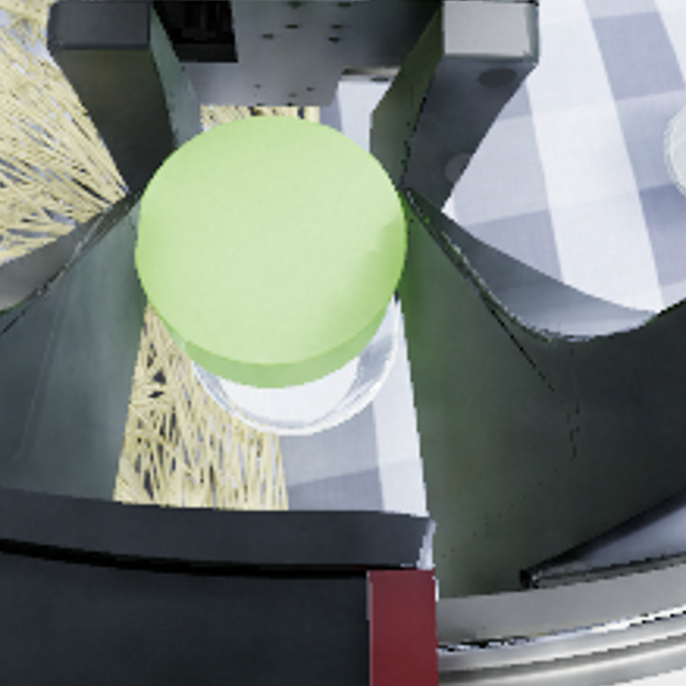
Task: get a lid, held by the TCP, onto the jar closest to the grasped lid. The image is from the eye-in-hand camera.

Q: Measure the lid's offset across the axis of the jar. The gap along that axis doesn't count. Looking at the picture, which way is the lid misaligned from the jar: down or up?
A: Up
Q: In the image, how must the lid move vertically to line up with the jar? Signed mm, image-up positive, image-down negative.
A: -8.7 mm
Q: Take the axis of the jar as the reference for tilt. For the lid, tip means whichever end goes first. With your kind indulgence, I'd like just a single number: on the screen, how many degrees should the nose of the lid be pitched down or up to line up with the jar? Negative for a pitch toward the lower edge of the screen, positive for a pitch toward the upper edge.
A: +7.6°
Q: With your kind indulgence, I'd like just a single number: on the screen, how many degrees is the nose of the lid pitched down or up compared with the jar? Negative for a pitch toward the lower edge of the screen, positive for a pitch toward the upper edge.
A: -7.6°
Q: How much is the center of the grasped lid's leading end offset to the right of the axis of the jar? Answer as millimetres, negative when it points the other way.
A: -4.4
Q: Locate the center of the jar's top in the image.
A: (292, 320)
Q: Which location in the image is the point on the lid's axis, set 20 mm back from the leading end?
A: (269, 234)
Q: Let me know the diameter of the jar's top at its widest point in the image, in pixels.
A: 213 px
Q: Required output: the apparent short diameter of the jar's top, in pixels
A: 204 px
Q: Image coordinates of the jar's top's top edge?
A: (291, 218)
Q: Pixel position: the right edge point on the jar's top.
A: (399, 318)
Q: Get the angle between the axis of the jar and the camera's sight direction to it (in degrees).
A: 9.0°
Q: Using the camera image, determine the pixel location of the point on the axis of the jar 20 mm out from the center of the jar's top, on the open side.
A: (296, 304)
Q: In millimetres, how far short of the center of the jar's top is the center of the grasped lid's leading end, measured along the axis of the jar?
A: Hard to tell from nearly end-on: about 0 to 14 mm. A look from the side would settle it.
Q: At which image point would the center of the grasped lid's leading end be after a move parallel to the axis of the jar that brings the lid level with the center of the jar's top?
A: (272, 281)
